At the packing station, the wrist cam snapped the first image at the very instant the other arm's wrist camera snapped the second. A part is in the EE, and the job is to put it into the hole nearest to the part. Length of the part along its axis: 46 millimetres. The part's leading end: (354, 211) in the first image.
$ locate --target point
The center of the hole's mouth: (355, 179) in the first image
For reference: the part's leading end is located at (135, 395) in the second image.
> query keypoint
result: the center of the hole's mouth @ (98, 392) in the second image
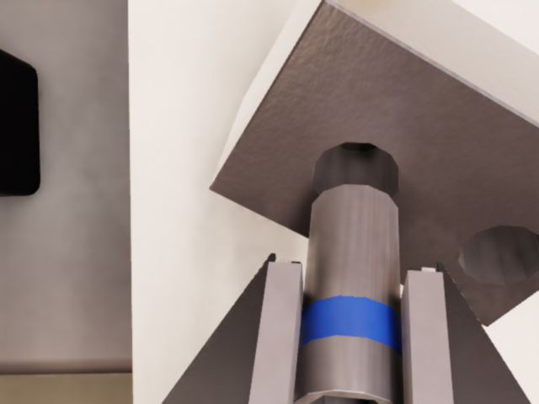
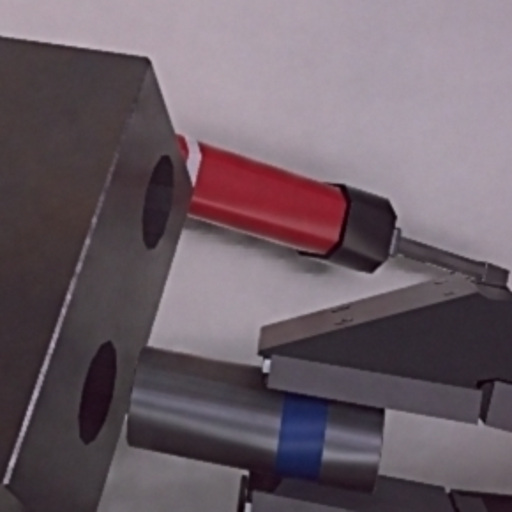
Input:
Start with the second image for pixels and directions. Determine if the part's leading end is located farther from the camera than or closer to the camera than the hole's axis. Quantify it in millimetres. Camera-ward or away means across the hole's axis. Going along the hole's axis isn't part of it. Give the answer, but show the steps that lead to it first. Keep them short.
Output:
The second image: leading end at (135, 395), hole at (98, 392)
The first image: leading end at (354, 211), hole at (355, 179)
Let g be the gap along the axis, d the offset away from the second image's camera, and s the offset downward in the second image
s ≈ -1.3 mm
In the second image it looks 7.2 mm out along the axis: 0.96 g + 0.29 d = 7.2
In the first image it looks 7.5 mm out along the axis: 0.6 g + 0.77 d - 0.2 s = 7.5
Solving: g = 6.1 mm, d = 4.7 mm
=> 4.7 mm farther
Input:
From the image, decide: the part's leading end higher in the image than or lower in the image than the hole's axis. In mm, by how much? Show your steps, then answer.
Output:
Leading end at (135, 395), hole at (98, 392)
Gap along the axis ≈ 6.1 mm
Pushed straight in, it lands at (106, 387)
Its miss has a component of 6.9 px up in the image
Scale that way ≈ 5.19 px/mm
Offset = 6.9 / 5.19 = 1.3 mm
=> 1.3 mm higher
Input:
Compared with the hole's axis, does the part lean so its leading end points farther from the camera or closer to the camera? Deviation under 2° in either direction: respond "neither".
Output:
Closer
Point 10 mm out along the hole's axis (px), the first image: (353, 206)
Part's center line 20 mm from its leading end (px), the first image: (351, 287)
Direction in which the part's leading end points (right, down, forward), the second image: [-0.96, -0.13, 0.26]
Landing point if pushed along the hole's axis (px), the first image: (355, 195)
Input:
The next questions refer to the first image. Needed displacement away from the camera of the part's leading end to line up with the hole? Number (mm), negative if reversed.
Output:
-4.7
